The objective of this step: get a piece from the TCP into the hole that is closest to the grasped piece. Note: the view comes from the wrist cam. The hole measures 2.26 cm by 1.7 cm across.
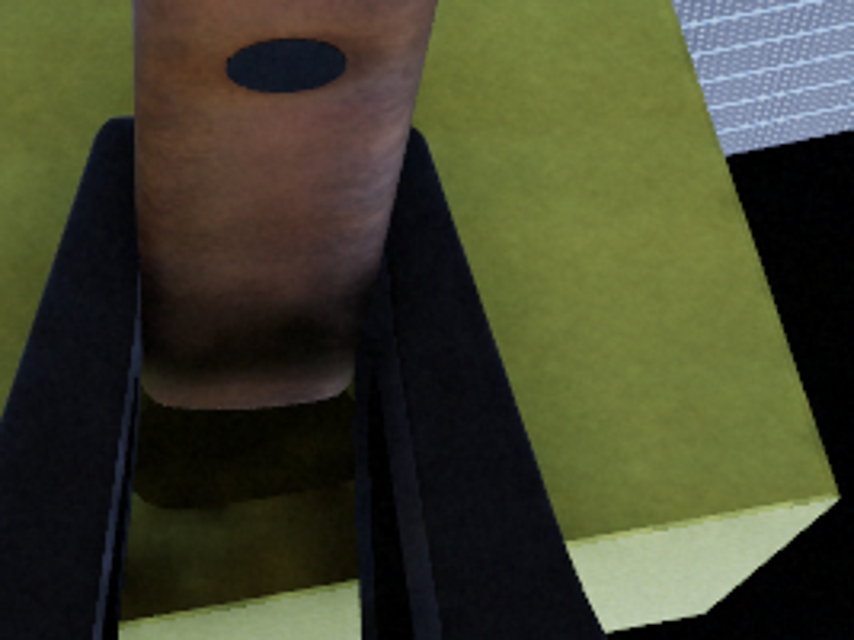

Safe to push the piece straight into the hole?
No. Roll the piece 5.9 deg counterclockwise, as seen from its back end. Then push it straight in.
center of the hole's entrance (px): (259, 381)
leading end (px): (243, 339)
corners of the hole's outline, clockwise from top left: (111, 295), (376, 256), (415, 472), (127, 521)
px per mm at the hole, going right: 12.3
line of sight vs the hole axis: 16.3 deg
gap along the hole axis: 4 mm
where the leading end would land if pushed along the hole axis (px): (242, 354)
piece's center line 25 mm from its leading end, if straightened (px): (251, 218)
